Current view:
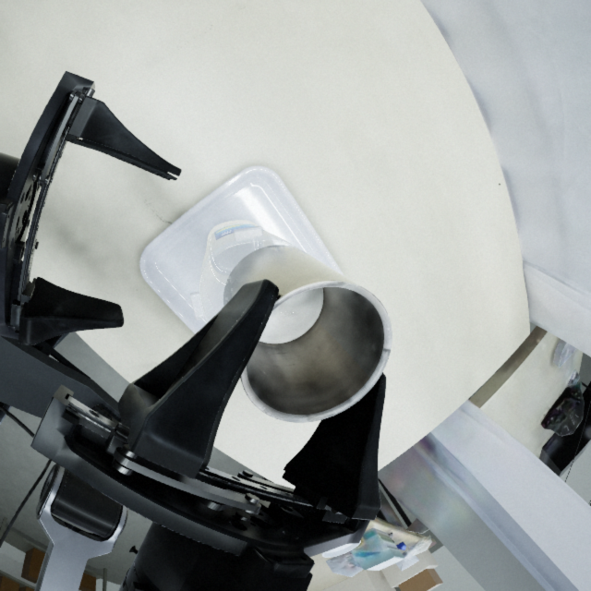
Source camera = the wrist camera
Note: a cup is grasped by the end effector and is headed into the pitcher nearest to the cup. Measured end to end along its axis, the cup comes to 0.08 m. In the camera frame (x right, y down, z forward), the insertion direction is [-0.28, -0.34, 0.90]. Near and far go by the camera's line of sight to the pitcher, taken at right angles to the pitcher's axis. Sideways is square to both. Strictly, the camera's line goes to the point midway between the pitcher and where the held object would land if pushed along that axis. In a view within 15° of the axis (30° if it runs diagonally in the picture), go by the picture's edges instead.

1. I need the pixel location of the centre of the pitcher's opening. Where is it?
[260, 297]
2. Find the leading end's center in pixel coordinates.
[276, 297]
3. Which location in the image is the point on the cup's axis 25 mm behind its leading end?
[287, 311]
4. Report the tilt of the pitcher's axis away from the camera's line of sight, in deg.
23
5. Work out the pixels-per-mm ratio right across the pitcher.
1.5
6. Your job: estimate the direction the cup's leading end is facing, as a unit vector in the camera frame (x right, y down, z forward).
[-0.30, -0.33, 0.90]
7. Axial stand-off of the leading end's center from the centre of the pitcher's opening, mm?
1.0 mm
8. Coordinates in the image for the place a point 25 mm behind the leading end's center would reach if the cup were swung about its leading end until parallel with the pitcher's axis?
[286, 312]
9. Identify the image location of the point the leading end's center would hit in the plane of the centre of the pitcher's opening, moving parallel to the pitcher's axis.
[276, 297]
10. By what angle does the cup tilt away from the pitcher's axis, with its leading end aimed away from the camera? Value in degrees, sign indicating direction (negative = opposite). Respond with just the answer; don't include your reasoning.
0
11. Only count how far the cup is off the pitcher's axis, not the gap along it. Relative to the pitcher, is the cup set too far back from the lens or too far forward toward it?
Too far back from the lens, 5.1 mm.
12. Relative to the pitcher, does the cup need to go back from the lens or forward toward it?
Forward toward the lens, 5.1 mm.
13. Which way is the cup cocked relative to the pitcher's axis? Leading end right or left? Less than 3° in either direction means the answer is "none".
none
